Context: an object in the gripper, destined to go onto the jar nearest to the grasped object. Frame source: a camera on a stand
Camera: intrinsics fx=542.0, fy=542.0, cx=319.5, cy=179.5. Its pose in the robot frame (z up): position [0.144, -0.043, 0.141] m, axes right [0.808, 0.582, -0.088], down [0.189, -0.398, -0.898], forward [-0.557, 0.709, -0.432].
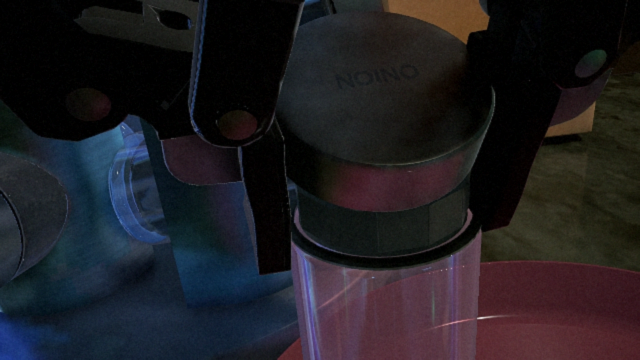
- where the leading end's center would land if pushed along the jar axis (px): x=373, y=172
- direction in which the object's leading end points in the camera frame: [-0.03, 0.62, 0.79]
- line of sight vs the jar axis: 65.0°
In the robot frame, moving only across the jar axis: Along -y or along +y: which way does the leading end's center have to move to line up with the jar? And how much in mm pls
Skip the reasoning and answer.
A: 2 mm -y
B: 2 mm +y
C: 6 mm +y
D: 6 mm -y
B
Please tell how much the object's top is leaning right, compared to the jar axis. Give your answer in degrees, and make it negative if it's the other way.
8.2
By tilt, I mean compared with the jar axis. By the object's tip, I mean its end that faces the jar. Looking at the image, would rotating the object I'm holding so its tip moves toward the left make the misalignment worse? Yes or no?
Yes
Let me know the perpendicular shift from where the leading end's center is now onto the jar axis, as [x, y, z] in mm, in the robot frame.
[0.6, 1.8, 0.0]
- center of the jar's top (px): x=380, y=169
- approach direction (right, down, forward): [0.09, 0.90, 0.43]
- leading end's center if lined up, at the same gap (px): x=378, y=122
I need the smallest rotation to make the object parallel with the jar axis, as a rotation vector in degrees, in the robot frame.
[-17, -21, 0]
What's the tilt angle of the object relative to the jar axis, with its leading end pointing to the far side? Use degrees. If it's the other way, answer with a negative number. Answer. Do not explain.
25.8
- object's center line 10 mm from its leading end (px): x=376, y=88
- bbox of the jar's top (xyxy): [293, 137, 469, 212]
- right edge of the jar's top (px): x=469, y=165
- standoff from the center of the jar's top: 11 mm
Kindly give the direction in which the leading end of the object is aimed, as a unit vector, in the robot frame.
[-0.35, 0.29, -0.89]
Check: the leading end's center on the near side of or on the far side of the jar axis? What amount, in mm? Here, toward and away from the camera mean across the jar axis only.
near side, 1 mm
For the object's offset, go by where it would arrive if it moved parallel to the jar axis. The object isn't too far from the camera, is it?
No, it isn't.
